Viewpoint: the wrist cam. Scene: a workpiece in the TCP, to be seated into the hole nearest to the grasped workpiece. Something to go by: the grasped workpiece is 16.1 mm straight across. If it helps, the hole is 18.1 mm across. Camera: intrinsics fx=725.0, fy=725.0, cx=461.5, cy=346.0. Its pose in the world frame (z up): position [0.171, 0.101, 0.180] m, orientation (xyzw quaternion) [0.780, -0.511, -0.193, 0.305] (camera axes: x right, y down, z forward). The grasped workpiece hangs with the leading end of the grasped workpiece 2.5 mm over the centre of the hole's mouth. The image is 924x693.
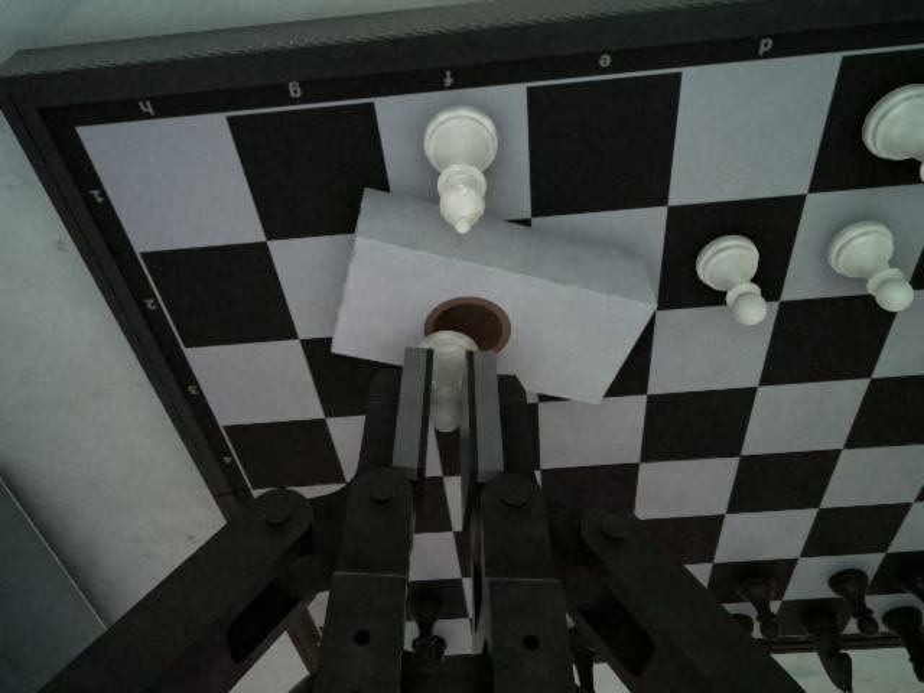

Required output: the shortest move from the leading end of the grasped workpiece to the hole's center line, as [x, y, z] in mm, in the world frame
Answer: [6.9, -2.4, 0.0]
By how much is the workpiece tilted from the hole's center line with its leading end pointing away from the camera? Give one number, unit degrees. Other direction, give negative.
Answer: 0.5
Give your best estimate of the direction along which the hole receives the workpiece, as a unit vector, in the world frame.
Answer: [0.00, 0.00, -1.00]
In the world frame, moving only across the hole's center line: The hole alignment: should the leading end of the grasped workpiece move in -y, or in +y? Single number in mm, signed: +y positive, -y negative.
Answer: -2.4
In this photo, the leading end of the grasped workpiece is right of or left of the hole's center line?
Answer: Left
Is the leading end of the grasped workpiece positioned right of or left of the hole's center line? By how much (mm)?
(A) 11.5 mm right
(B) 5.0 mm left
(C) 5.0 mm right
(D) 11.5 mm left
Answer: B
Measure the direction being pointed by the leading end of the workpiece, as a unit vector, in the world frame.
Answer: [0.00, -0.02, -1.00]
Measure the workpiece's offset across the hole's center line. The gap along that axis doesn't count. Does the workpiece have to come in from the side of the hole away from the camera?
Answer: Yes
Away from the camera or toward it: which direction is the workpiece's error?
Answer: Away from the camera.
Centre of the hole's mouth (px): (467,330)
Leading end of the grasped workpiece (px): (448,352)
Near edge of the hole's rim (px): (467,303)
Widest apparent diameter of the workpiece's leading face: 62 px
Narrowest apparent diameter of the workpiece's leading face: 46 px
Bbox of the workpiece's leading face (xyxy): [416, 328, 479, 375]
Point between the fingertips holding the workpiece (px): (446,396)
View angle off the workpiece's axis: 42.3 degrees
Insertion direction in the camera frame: [-0.01, -0.67, 0.74]
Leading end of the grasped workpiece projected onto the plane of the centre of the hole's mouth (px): (448,346)
